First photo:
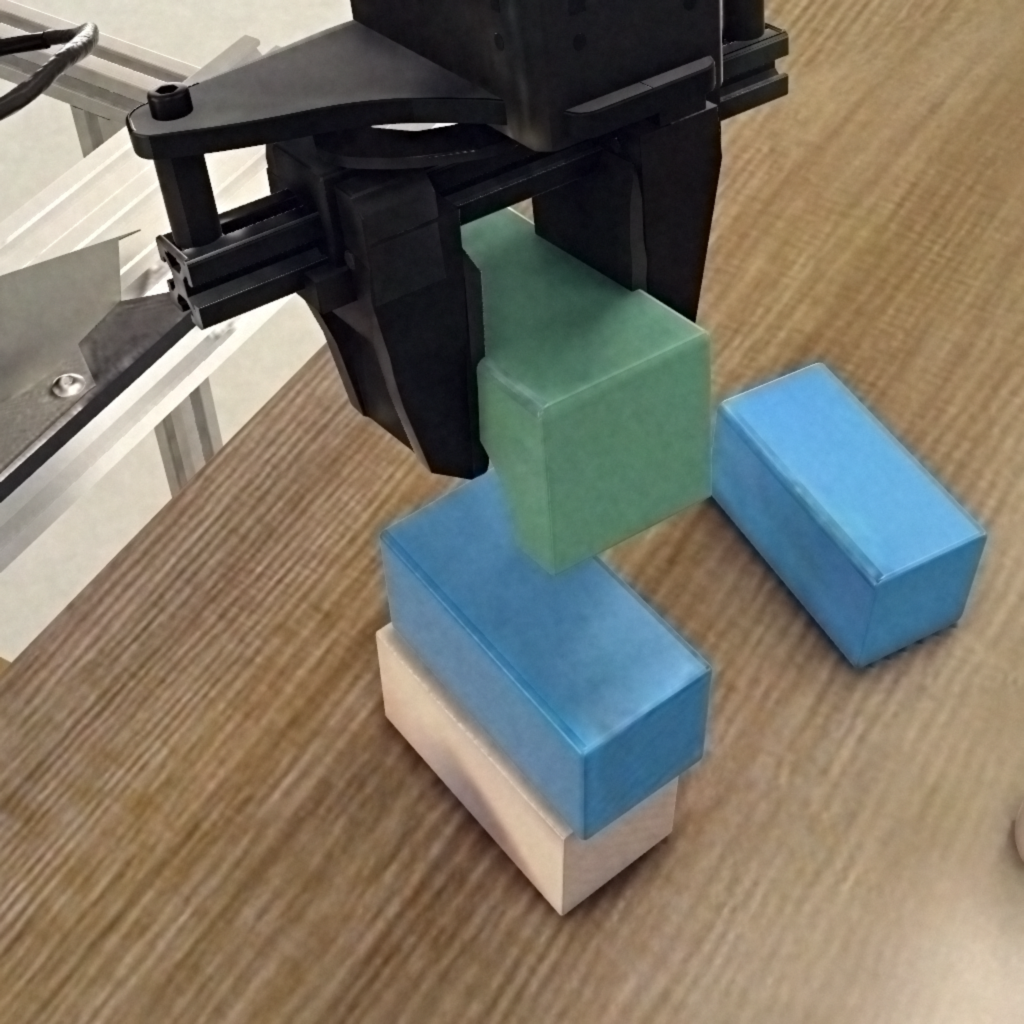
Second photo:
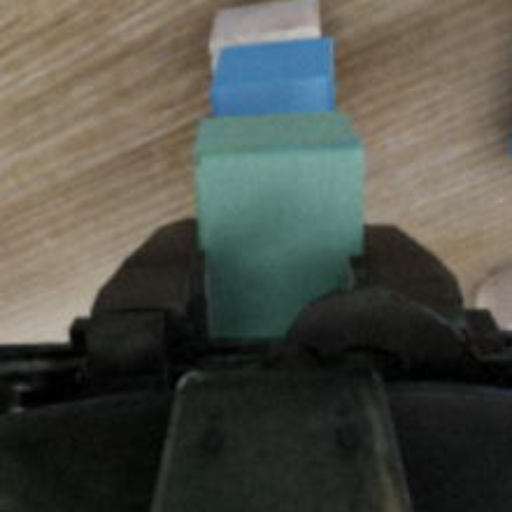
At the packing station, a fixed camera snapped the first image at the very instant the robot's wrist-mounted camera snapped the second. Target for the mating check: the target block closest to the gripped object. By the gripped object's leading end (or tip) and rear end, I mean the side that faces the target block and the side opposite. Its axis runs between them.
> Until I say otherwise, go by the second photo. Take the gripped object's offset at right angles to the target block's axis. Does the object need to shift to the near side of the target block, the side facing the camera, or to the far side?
far

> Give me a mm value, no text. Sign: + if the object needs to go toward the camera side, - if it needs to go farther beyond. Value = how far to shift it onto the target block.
-4.5

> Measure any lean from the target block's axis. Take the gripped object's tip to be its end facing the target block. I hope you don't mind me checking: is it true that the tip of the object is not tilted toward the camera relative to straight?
Yes

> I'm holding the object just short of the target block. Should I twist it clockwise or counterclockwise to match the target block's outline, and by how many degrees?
Counterclockwise, 3 degrees.

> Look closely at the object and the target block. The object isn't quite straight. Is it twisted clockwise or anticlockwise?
clockwise

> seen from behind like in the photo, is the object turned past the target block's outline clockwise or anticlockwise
clockwise
